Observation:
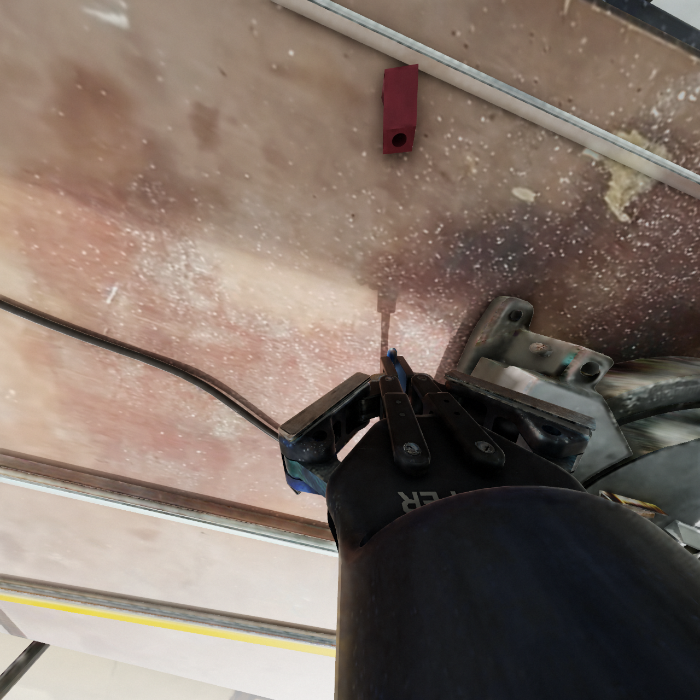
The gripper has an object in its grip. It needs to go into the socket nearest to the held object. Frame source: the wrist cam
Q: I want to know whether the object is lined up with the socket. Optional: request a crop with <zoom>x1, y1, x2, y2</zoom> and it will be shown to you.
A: <zoom>230, 20, 610, 400</zoom>
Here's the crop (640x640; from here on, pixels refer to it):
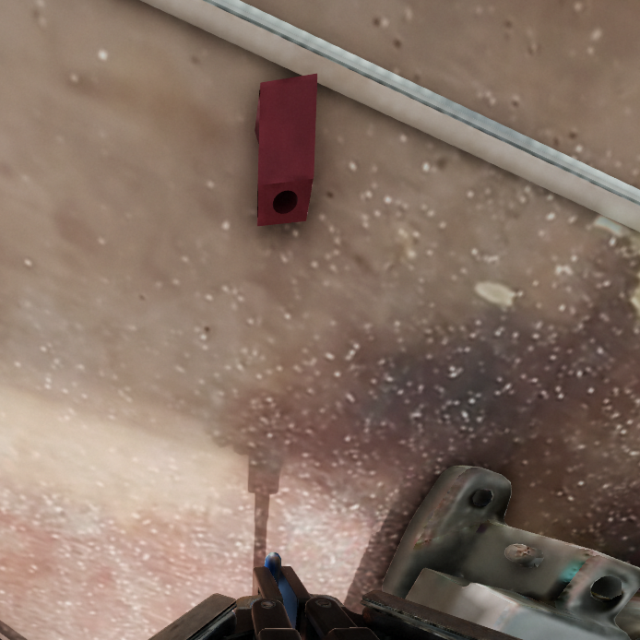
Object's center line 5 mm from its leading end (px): (273, 563)
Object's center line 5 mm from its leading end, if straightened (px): (273, 565)
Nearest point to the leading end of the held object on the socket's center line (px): (274, 554)
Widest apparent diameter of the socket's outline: 27 px
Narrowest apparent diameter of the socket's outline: 21 px
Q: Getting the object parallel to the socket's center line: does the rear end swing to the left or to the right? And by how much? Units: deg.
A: Right, 3°
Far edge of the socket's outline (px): (284, 213)
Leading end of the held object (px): (273, 554)
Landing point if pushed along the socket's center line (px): (284, 202)
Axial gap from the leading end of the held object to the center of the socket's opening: 156.1 mm
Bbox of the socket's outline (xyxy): [272, 190, 297, 213]
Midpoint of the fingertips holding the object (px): (270, 584)
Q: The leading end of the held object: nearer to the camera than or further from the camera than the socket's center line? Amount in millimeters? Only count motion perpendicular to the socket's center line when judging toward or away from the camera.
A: Nearer, 0.1 mm
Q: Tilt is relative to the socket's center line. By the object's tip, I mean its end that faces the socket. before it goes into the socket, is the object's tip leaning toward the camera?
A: yes
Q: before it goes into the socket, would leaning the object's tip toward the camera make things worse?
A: yes
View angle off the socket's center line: 48°
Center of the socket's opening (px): (285, 202)
